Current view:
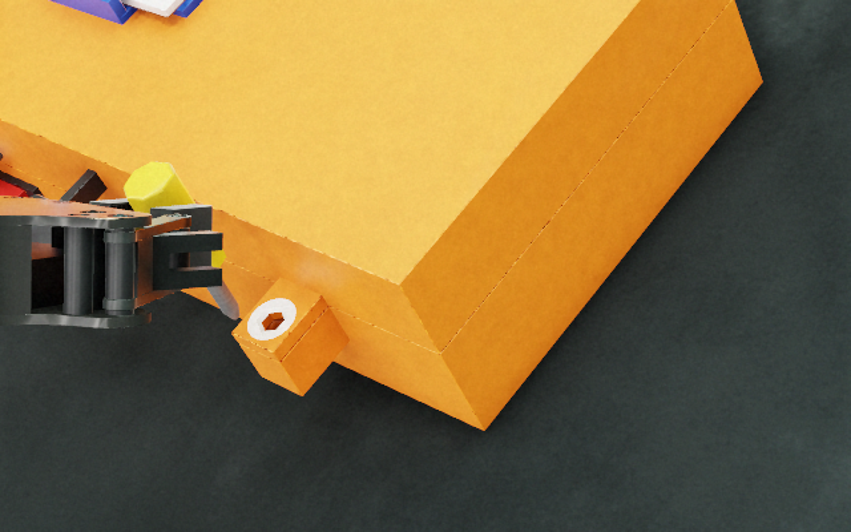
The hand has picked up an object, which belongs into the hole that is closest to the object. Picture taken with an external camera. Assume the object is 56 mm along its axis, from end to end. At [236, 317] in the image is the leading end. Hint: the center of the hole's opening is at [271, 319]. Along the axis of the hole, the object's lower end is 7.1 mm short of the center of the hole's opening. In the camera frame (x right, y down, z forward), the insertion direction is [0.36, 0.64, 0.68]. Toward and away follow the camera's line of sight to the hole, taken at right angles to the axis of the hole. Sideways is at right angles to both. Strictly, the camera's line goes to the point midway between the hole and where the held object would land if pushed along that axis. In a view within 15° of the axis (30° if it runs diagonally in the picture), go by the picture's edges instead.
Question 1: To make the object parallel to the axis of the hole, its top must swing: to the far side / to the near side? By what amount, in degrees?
Near side, 1 deg
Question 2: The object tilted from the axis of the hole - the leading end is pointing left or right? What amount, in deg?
Left, 1 deg
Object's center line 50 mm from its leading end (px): [157, 194]
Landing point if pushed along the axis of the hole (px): [247, 332]
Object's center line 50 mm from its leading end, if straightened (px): [155, 199]
